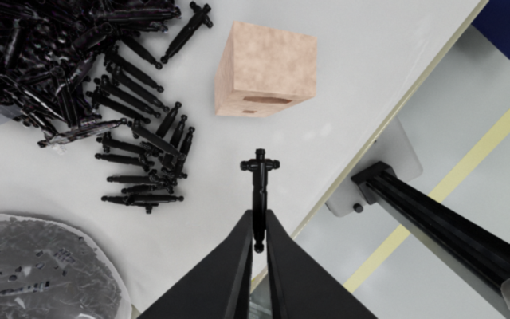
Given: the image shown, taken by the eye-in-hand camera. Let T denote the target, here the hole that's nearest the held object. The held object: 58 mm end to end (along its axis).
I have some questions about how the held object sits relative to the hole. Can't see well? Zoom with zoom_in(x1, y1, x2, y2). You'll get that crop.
zoom_in(150, 79, 390, 319)
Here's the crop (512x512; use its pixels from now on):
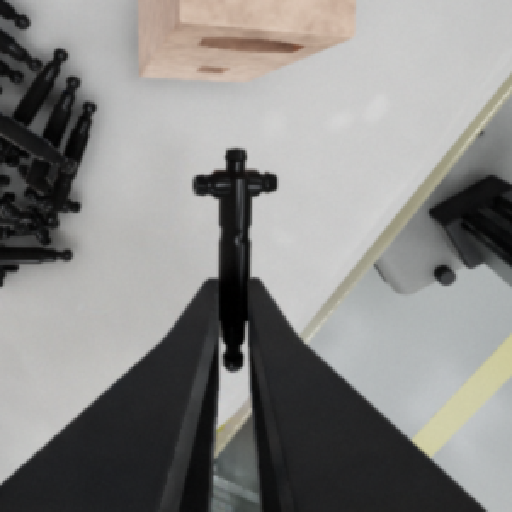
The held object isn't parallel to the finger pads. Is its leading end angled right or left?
right
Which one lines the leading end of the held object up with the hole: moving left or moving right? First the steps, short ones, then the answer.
Leading end at (236,148), hole at (251,45)
Gap along the axis ≈ 25.2 mm
Pushed straight in, it lands at (236,45)
Its miss has a component of 15.2 px left
Scale that way ≈ 4.09 px/mm
Offset = 15.2 / 4.09 = 3.7 mm
Answer: right
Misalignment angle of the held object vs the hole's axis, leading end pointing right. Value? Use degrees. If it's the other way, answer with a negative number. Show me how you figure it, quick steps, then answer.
Leading end at (236,148)
50 mm back along its center line: (233,339)
If it were straight, that would be at (235,346)
The difference has a component of 2.3 px left
At about 3.88 px/mm, that's 2.3 / 3.88 = 0.6 mm
Its rear end leans asin(0.6 / 50) = 1° that way, so its leading end points right
Answer: 1
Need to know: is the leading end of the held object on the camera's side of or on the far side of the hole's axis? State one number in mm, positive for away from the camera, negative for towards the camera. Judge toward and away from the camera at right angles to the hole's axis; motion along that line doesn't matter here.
-0.6
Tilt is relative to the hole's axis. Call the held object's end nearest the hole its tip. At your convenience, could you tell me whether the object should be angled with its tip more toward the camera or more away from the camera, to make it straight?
Away
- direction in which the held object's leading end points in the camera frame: [0.01, -0.99, -0.12]
